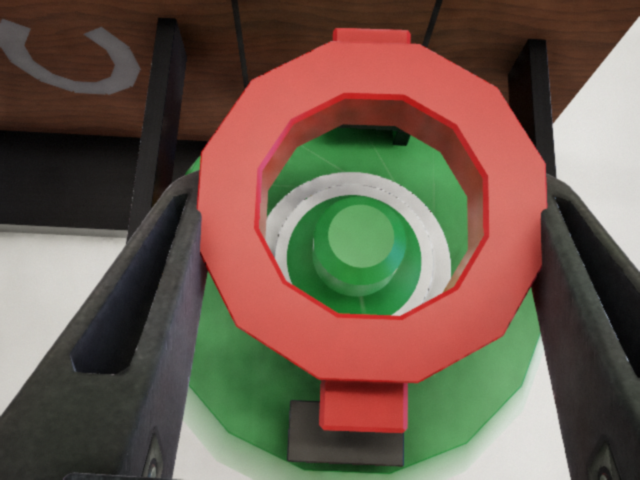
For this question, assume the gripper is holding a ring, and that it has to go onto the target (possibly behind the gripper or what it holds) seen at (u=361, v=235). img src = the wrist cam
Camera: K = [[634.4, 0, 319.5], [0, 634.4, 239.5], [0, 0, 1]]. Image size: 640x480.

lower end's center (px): (366,220)
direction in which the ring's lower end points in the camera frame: [0.00, 0.21, 0.98]
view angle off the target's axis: 19°
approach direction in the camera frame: [-0.03, 0.30, 0.95]
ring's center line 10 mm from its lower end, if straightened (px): (372,202)
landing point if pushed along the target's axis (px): (362,234)
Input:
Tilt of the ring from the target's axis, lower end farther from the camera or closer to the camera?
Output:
farther
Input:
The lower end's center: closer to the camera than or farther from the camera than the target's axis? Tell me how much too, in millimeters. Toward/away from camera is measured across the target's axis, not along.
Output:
0.3 mm farther
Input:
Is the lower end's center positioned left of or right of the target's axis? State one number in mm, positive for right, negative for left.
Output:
0.1
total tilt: 6°
